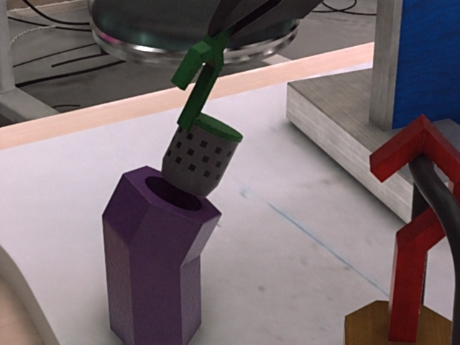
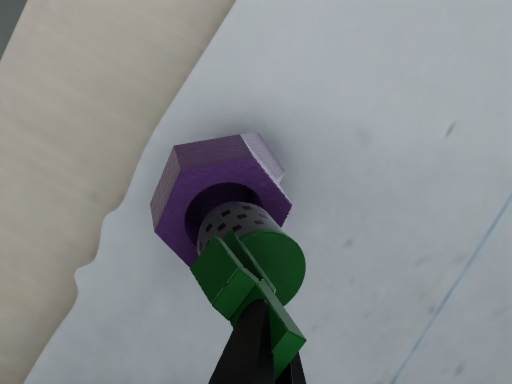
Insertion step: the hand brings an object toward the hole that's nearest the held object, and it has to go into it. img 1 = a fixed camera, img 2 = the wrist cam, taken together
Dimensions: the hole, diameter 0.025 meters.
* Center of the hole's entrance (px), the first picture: (173, 193)
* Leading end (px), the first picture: (183, 185)
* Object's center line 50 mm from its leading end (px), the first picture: (240, 70)
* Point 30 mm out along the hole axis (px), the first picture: (207, 127)
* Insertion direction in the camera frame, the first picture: [-0.45, 0.84, 0.29]
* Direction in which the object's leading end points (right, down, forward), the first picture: [-0.44, 0.88, 0.17]
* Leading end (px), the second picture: (231, 232)
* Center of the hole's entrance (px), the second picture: (225, 219)
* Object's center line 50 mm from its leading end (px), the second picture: (295, 324)
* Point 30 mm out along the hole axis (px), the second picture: (246, 273)
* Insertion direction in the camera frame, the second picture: [-0.23, -0.43, 0.87]
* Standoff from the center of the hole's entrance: 4.8 mm
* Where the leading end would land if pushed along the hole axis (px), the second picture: (228, 224)
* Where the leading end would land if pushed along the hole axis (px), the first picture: (178, 195)
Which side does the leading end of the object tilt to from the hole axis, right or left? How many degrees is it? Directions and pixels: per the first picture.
Right, 1°
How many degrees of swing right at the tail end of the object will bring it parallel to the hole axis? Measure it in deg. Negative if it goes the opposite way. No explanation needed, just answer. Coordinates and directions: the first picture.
1
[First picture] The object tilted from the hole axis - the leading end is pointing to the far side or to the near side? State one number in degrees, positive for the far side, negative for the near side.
-7
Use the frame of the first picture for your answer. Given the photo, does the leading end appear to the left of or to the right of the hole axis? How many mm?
Right, 2.0 mm
